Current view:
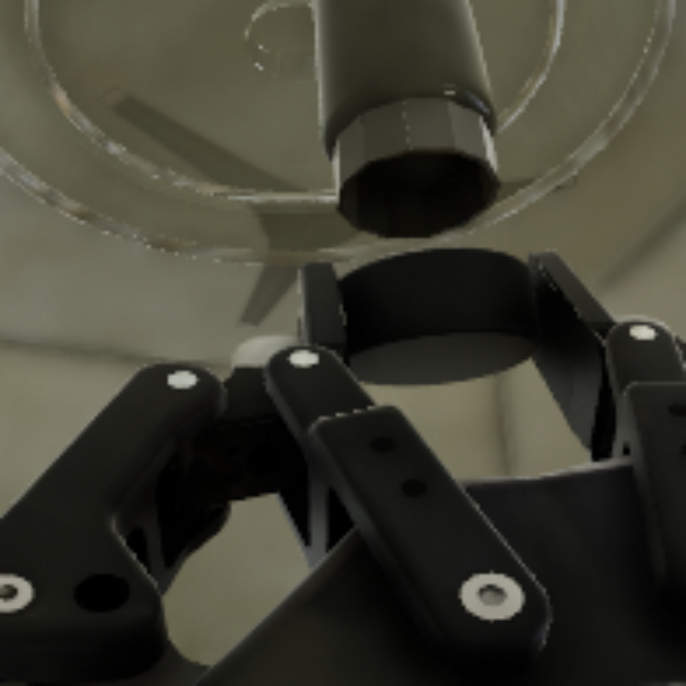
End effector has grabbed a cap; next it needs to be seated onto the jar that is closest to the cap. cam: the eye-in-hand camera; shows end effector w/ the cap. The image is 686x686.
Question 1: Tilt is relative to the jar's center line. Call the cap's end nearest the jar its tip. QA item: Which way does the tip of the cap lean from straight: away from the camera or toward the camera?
The tip leans 6° toward the camera.

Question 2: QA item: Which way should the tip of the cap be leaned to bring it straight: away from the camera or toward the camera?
The tip should be leaned 6° away from the camera.
